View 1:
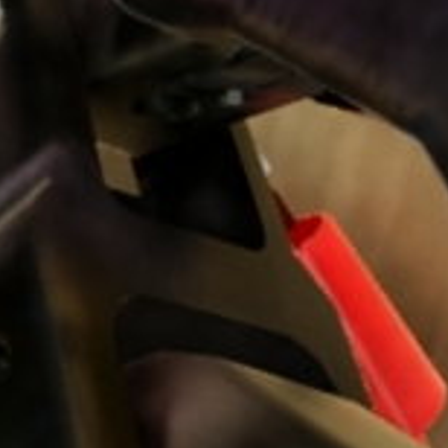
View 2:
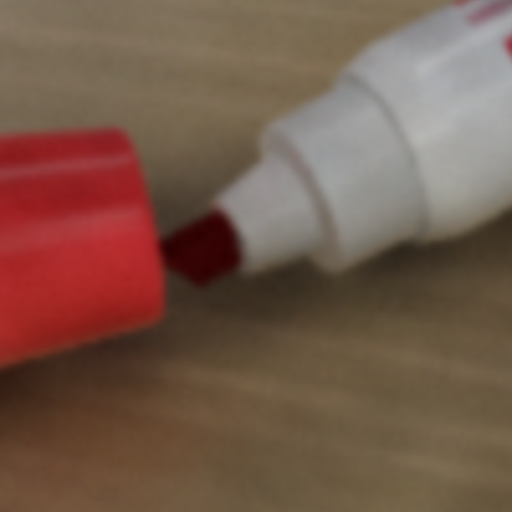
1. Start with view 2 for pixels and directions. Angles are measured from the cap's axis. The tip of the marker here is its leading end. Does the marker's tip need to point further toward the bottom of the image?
No

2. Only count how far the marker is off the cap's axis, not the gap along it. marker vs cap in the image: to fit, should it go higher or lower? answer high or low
high

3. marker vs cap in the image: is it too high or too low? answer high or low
low

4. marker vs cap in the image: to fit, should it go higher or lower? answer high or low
high

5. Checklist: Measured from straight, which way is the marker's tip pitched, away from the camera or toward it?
The tip is pitched 3° toward the camera.

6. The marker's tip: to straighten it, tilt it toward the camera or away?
Away, by 3°.

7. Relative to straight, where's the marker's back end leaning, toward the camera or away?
It's leaning away from the camera.
